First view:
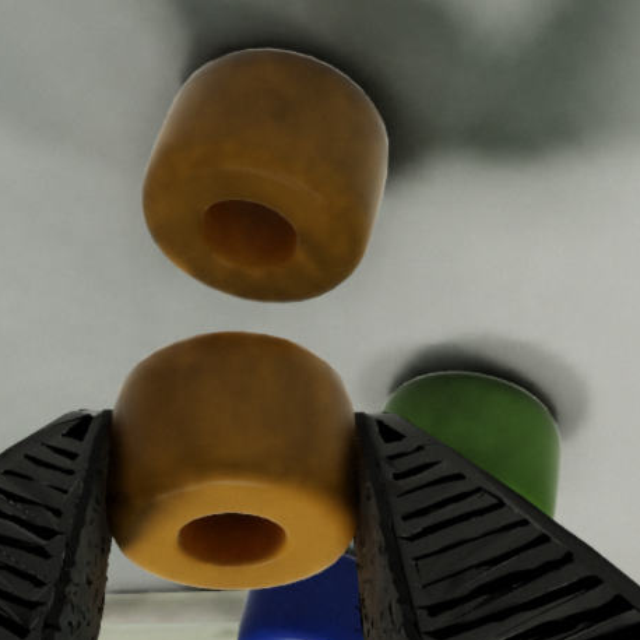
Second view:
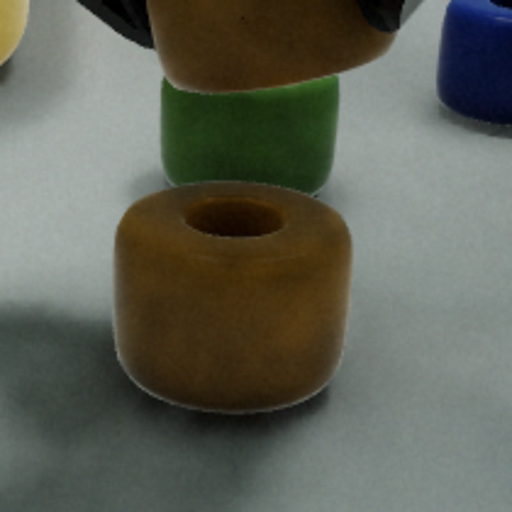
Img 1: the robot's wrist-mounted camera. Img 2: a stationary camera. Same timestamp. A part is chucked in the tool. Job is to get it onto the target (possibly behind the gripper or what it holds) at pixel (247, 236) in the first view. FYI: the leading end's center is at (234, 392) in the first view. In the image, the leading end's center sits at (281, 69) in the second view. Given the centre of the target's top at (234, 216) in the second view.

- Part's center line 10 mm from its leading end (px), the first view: (233, 467)
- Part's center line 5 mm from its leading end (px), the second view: (275, 24)
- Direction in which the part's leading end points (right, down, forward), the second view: [0.17, 0.89, 0.43]
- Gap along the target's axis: 13.6 mm
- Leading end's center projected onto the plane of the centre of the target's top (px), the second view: (274, 182)
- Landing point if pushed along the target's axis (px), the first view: (260, 303)

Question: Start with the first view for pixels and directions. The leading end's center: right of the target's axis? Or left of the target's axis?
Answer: Right

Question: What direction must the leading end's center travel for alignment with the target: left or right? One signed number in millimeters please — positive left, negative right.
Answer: 3.8

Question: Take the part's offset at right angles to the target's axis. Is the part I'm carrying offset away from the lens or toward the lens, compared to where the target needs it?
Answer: It's offset away from the lens.

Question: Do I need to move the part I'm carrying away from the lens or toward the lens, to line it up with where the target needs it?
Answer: I need to move it toward the lens.

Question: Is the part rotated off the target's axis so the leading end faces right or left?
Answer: Left

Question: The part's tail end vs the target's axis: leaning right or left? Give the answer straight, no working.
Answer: Right
